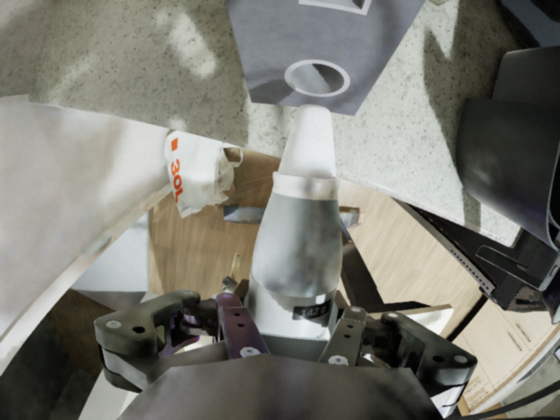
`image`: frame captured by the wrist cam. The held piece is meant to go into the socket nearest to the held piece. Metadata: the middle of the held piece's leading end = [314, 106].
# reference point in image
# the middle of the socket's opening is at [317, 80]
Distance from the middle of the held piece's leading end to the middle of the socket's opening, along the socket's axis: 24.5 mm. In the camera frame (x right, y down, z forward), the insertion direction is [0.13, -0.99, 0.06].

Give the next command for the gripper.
Swing the held piece's rear end 15.6° to the near side, pivoting on its leading end. Move the held piece 9 mm to the far side. Then guide it straight in.
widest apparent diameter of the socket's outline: 54 px
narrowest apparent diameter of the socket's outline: 30 px
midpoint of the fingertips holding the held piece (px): [289, 297]
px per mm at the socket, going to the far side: 0.9
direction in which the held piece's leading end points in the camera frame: [0.10, -0.97, -0.21]
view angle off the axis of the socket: 54.8°
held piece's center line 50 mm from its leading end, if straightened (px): [304, 198]
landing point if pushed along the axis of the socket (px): [317, 71]
